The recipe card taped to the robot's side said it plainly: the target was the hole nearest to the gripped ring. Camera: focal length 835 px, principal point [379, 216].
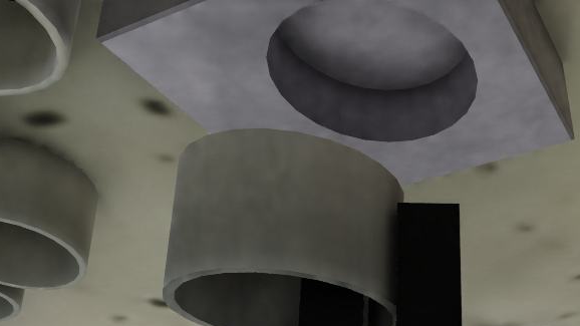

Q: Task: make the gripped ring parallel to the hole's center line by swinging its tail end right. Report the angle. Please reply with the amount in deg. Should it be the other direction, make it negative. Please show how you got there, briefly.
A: Leading end at [295, 187]
10 mm back along its center line: [291, 255]
If it were straight, that would be at [293, 253]
The difference has a component of 2.2 px left
At about 7.68 px/mm, that's 2.2 / 7.68 = 0.3 mm
Its tail end leans asin(0.3 / 10) = 2° that way, so its leading end points right
Answer: 2

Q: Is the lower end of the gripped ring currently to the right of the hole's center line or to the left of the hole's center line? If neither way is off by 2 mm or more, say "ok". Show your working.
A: Leading end at [295, 187], hole at [374, 78]
Gap along the axis ≈ 19.6 mm
Pushed straight in, it lands at [299, 73]
Its miss has a component of 75.4 px left
Scale that way ≈ 6.75 px/mm
Offset = 75.4 / 6.75 = 11.2 mm
Answer: Left

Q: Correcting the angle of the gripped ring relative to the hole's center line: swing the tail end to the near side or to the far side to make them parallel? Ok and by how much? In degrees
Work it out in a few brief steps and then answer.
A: If it were straight, the gripped ring would be seen about 59° from end-on
It's seen about 64° from end-on
Its tail end leans 64 - 59 = 5° to the far side, so its leading end points to the near side
Answer: Near side, 5 degrees

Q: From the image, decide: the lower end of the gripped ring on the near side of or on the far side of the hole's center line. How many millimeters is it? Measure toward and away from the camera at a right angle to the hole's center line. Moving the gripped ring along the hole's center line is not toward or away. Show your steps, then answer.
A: Leading end at [295, 187], hole at [374, 78]
Gap along the axis ≈ 19.6 mm
Pushed straight in, it lands at [299, 73]
Its miss has a component of 4.0 px to the near side
Scale that way ≈ 4.25 px/mm
Offset = 4.0 / 4.25 = 0.9 mm
Answer: Near side, 0.9 mm

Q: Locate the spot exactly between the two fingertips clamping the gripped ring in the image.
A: [384, 210]

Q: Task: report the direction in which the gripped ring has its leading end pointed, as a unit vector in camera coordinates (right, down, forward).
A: [0.01, -0.91, 0.40]
